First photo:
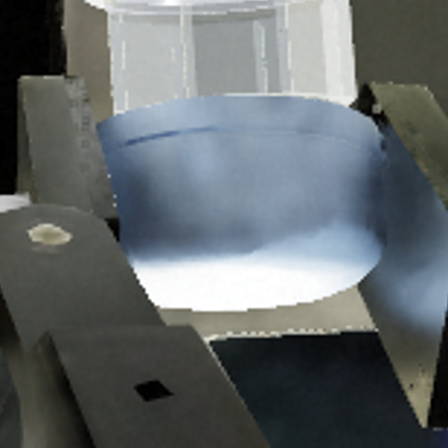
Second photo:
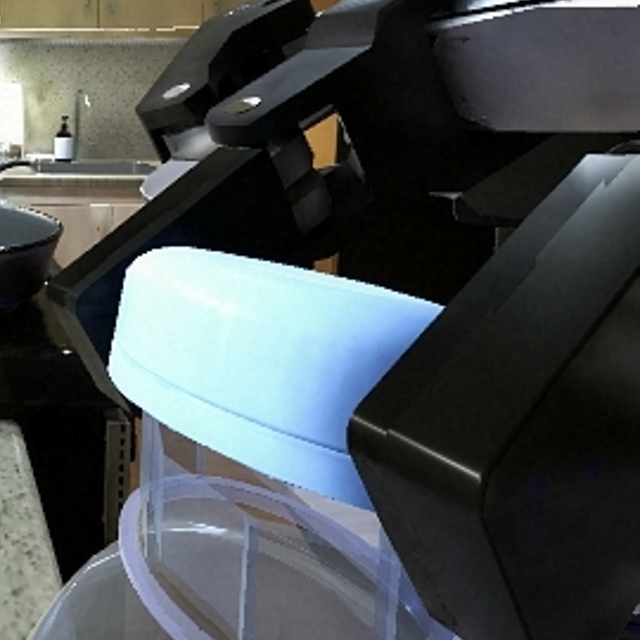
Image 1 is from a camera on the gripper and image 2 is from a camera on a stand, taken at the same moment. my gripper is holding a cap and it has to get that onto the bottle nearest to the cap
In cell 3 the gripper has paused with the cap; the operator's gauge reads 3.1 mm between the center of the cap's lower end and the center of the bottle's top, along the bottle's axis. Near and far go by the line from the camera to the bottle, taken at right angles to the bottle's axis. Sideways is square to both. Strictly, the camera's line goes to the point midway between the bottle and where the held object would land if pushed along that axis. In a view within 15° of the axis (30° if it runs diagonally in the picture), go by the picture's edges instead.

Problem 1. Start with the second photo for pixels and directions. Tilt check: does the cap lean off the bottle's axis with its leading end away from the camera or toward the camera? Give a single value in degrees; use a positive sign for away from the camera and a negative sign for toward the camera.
-11.6
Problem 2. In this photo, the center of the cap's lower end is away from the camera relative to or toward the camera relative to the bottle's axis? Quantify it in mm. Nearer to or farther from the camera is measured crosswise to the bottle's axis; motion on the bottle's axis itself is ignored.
away, 0.2 mm
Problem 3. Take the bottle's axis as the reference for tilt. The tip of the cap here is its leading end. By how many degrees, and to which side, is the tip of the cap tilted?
4.8° to the left
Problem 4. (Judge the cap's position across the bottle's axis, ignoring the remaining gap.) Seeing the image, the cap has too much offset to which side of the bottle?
The left
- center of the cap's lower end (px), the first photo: (224, 141)
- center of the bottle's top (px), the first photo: (230, 112)
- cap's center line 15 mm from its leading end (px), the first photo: (230, 275)
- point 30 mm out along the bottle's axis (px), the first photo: (247, 389)
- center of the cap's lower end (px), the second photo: (267, 421)
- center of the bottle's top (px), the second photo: (276, 453)
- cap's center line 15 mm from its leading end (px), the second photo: (289, 285)
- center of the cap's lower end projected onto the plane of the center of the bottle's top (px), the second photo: (266, 448)
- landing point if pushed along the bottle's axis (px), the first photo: (222, 113)
